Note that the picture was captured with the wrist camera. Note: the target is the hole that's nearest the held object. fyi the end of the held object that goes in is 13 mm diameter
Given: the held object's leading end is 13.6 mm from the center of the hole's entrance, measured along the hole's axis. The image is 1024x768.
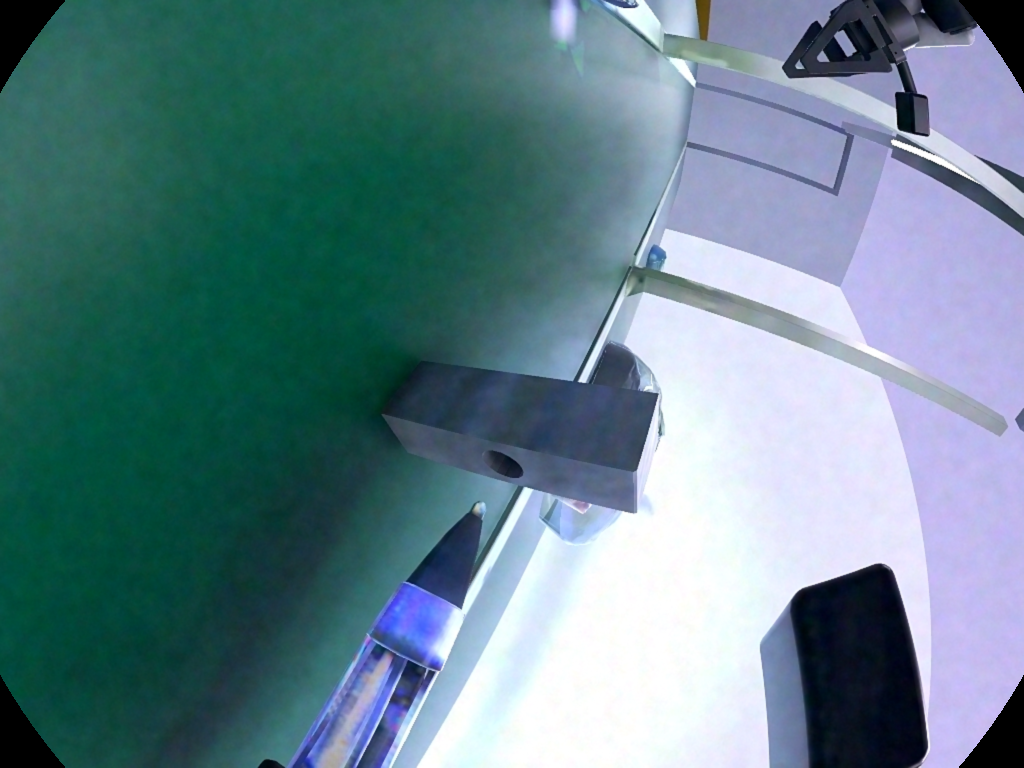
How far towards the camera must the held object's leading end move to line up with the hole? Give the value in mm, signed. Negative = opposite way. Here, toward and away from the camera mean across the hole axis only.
+2.6
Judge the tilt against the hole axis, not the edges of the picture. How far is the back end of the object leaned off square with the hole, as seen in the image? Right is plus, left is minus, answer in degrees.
2°
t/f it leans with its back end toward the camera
true
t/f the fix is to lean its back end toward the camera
false
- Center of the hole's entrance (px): (502, 464)
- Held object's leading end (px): (481, 503)
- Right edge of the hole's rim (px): (522, 475)
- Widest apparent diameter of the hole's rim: 45 px
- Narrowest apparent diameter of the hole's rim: 19 px
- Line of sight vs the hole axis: 65°
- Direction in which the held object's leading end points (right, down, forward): [0.39, -0.69, 0.61]
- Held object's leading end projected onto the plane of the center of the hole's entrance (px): (501, 468)
